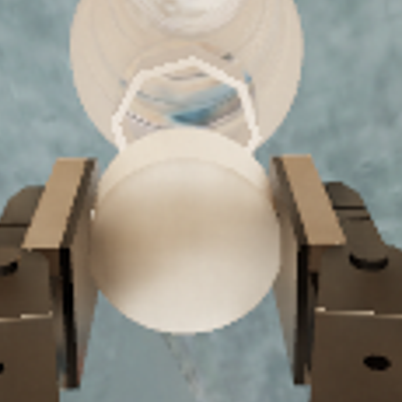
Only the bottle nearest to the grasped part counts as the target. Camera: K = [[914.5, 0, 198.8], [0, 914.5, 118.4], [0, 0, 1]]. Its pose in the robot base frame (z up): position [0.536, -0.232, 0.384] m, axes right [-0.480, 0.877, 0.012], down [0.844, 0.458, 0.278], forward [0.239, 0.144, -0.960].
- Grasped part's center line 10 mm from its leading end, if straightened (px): (184, 236)
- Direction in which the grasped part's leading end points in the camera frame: [-0.01, -0.33, 0.94]
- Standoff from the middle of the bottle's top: 2.4 mm
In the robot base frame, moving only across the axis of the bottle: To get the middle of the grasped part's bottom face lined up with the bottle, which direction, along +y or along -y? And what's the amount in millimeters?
6.4 mm -y
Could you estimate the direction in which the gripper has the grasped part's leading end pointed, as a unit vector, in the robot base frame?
[-0.05, -0.03, -1.00]
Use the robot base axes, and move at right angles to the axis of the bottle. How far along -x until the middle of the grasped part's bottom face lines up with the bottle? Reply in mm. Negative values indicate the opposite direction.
12.3
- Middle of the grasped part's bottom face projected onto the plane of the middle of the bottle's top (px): (184, 207)
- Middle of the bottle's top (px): (185, 130)
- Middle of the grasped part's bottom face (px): (184, 212)
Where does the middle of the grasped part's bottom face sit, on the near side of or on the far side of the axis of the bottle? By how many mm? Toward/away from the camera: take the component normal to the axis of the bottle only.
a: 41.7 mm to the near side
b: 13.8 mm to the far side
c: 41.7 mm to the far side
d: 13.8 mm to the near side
b
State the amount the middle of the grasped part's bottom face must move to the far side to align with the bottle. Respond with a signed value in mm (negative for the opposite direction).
-13.8
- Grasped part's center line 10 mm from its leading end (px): (184, 239)
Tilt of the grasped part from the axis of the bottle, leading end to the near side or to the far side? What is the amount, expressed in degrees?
3° to the near side
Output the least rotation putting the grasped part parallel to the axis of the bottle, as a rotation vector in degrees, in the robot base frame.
[2, -3, 0]
